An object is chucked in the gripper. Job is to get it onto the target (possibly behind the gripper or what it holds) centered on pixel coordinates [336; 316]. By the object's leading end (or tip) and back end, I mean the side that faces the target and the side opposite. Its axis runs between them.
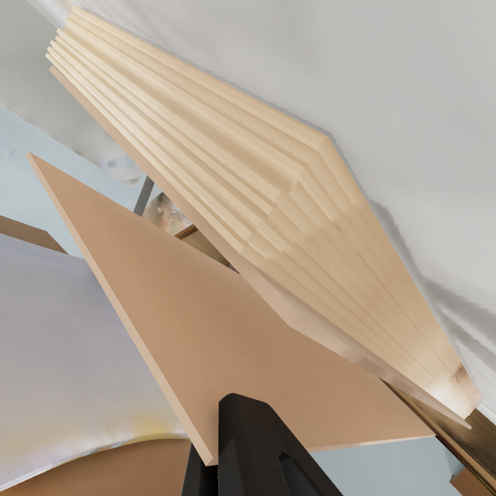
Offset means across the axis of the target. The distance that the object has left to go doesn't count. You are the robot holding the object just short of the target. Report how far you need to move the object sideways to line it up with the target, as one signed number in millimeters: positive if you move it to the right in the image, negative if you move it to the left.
+2.3 mm
